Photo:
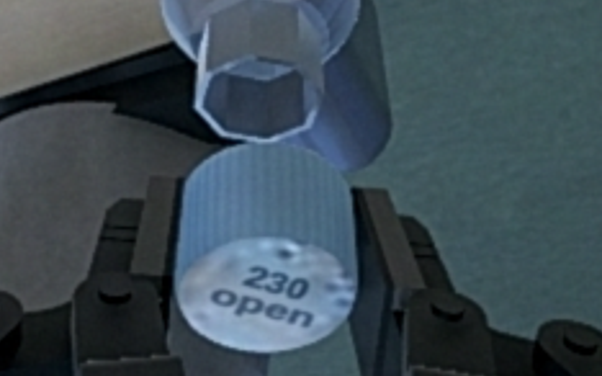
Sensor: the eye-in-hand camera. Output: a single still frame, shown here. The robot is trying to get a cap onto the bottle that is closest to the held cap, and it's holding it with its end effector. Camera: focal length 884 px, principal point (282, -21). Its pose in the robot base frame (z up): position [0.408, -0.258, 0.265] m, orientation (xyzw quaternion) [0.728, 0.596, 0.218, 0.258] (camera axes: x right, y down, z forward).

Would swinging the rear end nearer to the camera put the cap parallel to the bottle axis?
No
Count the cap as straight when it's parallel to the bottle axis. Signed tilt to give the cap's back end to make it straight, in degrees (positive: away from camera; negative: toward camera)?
+7°
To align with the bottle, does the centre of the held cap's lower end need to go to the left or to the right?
Left
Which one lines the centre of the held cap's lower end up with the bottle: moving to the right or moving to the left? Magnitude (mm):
Left, 1.6 mm
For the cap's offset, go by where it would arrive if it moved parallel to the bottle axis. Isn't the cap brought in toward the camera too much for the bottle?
No
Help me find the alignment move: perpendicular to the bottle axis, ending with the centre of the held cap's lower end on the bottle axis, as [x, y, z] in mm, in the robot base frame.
[-2.5, -1.1, 0.0]
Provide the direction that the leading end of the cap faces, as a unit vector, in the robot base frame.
[0.12, -0.04, -0.99]
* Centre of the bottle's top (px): (259, 101)
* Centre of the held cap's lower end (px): (265, 203)
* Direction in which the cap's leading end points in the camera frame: [-0.02, -0.54, 0.84]
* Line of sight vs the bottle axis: 47°
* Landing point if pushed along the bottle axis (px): (266, 108)
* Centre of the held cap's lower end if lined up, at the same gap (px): (257, 196)
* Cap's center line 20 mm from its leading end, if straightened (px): (265, 295)
